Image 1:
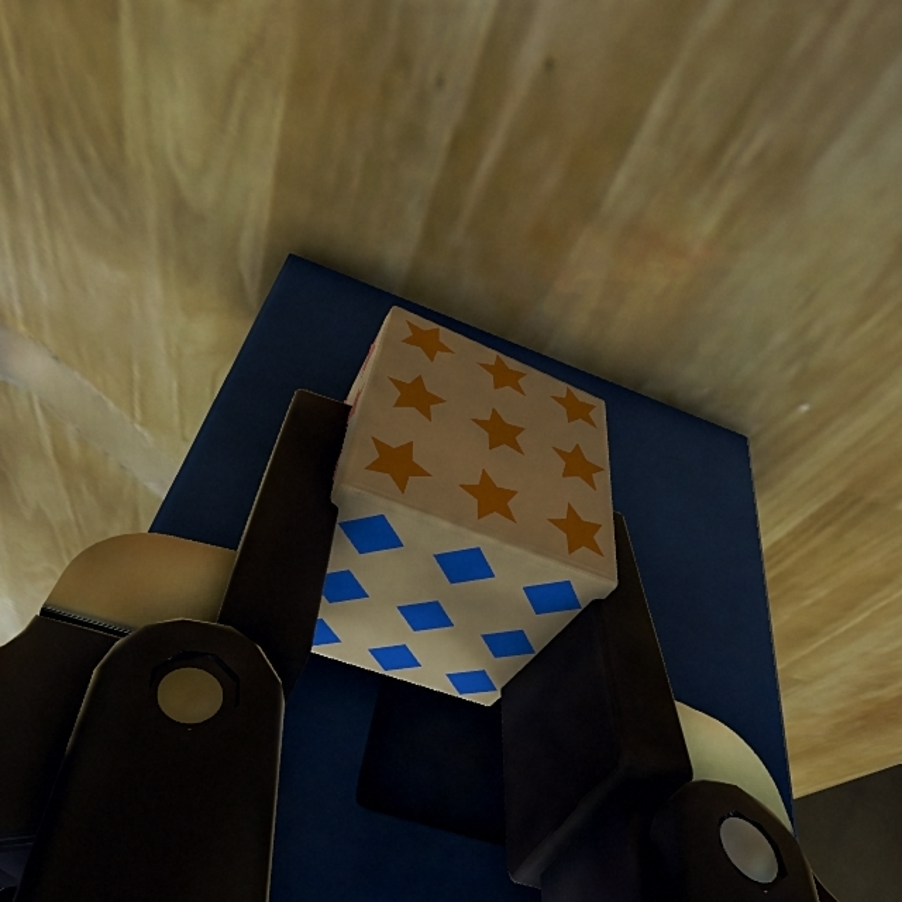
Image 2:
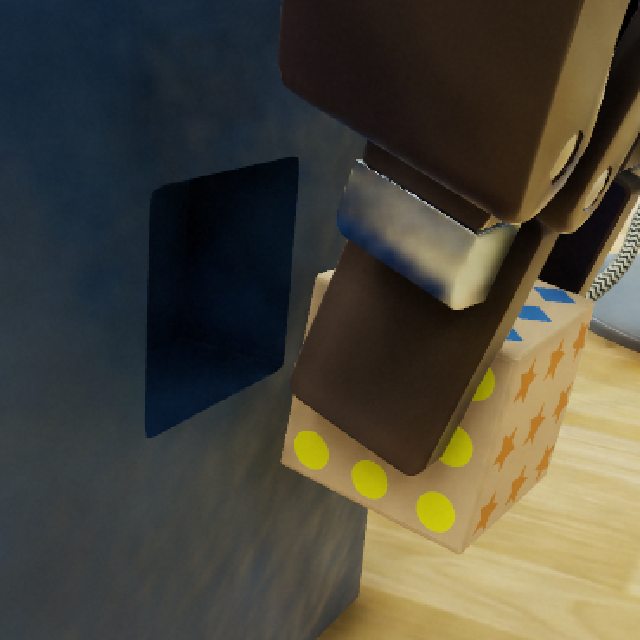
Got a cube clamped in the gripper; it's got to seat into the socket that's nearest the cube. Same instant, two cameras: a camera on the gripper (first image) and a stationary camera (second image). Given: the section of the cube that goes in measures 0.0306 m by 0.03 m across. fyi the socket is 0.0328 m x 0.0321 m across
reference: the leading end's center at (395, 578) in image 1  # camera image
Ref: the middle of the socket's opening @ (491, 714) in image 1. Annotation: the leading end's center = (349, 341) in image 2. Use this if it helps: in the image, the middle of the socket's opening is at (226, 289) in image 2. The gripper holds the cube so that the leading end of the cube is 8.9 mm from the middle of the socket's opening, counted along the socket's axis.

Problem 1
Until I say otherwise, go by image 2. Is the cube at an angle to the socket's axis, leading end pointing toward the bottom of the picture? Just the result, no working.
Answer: no

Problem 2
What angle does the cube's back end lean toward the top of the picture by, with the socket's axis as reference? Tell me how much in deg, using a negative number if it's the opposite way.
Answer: -8

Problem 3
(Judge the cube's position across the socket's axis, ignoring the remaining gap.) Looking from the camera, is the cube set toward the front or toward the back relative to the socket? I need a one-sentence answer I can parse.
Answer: It is set toward the back.

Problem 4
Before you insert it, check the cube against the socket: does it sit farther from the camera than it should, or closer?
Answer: Farther

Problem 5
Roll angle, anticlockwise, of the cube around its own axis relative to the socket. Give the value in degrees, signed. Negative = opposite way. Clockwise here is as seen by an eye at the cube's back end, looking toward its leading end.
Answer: 1

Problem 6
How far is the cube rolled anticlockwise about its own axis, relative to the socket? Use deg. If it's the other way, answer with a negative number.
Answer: 1
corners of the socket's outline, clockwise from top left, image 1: (404, 578), (599, 643), (590, 870), (352, 805)
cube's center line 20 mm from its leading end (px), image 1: (459, 491)
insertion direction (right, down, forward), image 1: [-0.35, 0.56, 0.75]
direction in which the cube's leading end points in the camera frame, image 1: [-0.42, 0.63, 0.65]
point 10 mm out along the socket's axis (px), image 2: (291, 307)
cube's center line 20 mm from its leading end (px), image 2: (467, 395)
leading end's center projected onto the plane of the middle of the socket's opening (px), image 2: (297, 327)
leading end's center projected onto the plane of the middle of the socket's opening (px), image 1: (377, 605)

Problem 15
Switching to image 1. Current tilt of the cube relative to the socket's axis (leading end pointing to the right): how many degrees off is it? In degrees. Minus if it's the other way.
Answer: -5
